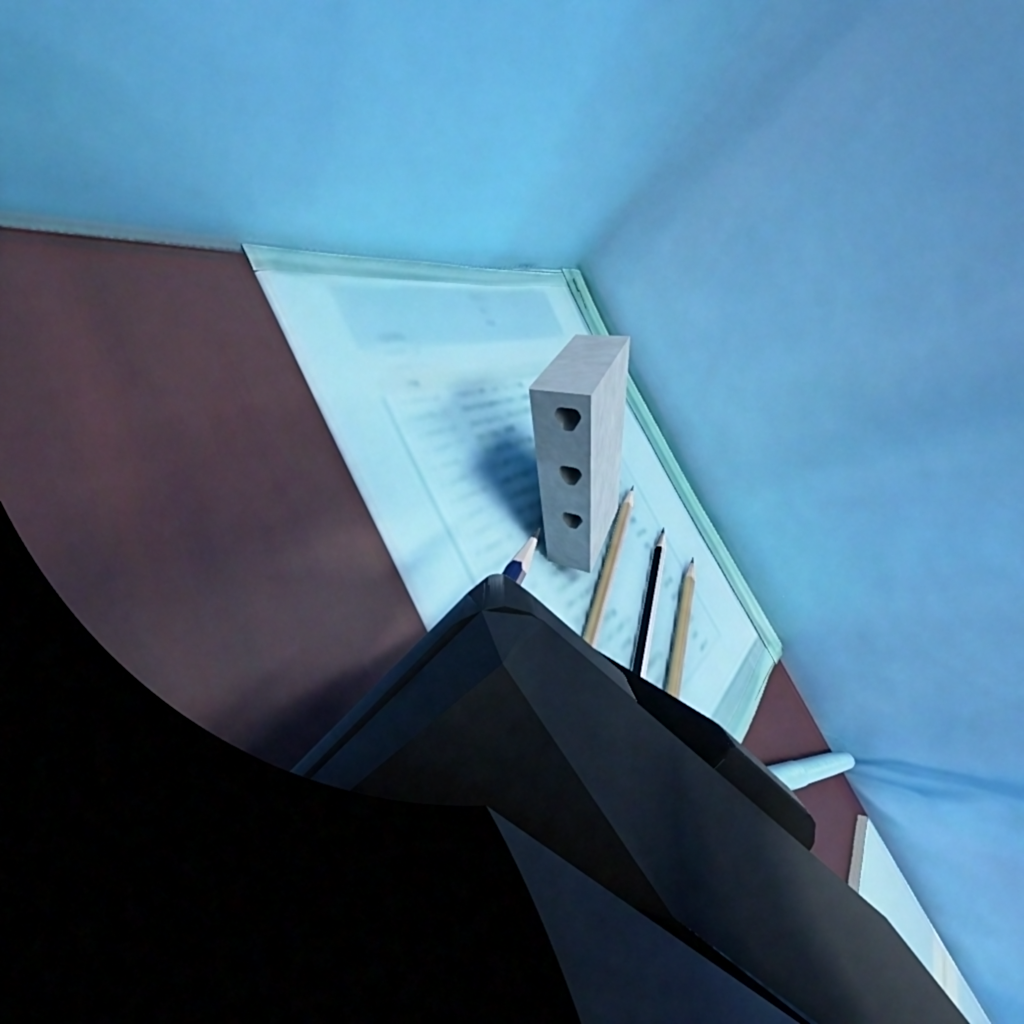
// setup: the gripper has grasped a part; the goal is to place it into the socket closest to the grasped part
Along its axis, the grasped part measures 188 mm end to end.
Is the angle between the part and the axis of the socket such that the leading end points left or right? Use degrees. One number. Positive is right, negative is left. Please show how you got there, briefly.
Leading end at (539, 528)
20 mm back along its center line: (516, 570)
If it were straight, that would be at (514, 571)
The difference has a component of 1.4 px right
At about 3.2 px/mm, that's 1.4 / 3.2 = 0.4 mm
Its tail end leans asin(0.4 / 20) = 1° that way, so its leading end points left
Answer: -1
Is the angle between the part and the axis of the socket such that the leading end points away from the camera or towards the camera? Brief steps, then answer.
Leading end at (539, 528)
20 mm back along its center line: (516, 570)
If it were straight, that would be at (514, 571)
The difference has a component of 2.0 px towards the camera
At about 1.63 px/mm, that's 2.0 / 1.63 = 1.2 mm
Its tail end leans asin(1.2 / 20) = 3° that way, so its leading end points away from the camera
Answer: Away
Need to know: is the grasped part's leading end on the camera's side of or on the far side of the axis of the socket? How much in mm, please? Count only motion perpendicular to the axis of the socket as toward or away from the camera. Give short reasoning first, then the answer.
Leading end at (539, 528), socket at (570, 475)
Gap along the axis ≈ 28.7 mm
Pushed straight in, it lands at (568, 477)
Its miss has a component of 3.0 px away from the camera
Scale that way ≈ 1.88 px/mm
Offset = 3.0 / 1.88 = 1.6 mm
Answer: Far side, 1.6 mm
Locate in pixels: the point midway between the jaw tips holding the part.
(484, 611)
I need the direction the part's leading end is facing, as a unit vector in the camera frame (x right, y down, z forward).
[0.40, -0.64, 0.66]
